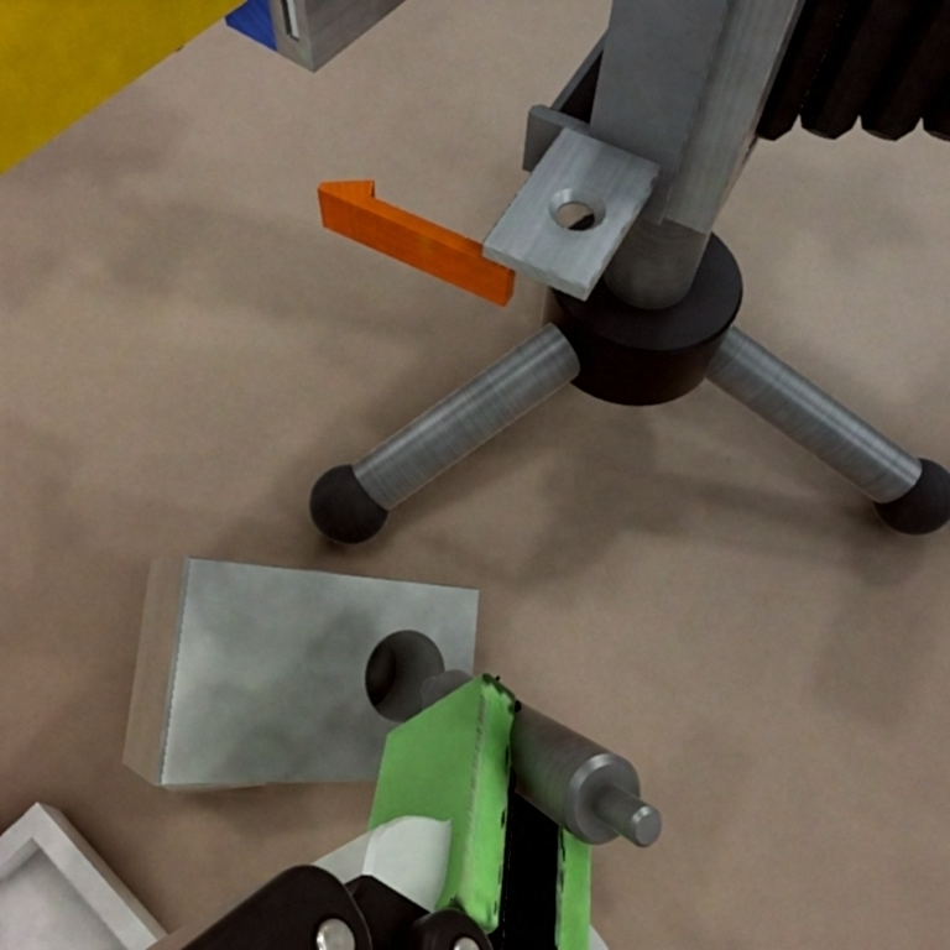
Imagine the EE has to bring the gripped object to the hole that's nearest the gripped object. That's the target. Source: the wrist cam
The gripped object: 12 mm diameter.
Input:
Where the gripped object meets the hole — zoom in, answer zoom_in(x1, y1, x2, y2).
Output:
zoom_in(340, 550, 630, 840)
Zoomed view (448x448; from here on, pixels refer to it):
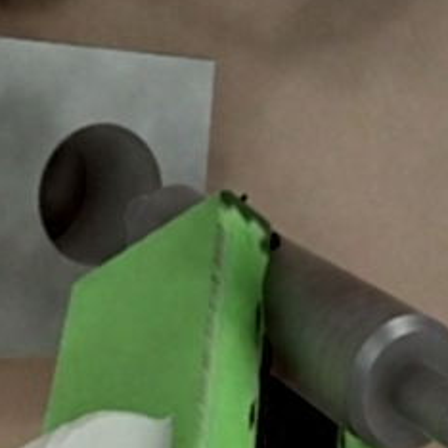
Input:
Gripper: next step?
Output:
Tilt the gripped object's back end 10 deg toward the top of the picture and 6 deg away from the viewer, pivoting on its leading end. Shift the gripped object 2.3 mm toward the viewer. Then guide it straight in.
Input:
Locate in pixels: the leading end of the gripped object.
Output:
[141, 214]
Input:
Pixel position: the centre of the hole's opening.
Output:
[101, 194]
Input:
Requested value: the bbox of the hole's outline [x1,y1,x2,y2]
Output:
[38, 123, 162, 267]
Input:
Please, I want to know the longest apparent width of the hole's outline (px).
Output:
145
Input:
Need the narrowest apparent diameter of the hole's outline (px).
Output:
123
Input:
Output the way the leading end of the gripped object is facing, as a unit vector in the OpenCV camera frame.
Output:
[-0.42, -0.03, 0.90]
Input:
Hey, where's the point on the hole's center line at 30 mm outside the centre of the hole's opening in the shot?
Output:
[233, 214]
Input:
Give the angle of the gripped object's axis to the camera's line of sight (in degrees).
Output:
27
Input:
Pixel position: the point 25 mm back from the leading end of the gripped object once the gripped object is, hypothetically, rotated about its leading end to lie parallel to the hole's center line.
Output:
[257, 234]
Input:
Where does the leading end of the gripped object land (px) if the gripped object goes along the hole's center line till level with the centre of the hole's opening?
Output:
[115, 209]
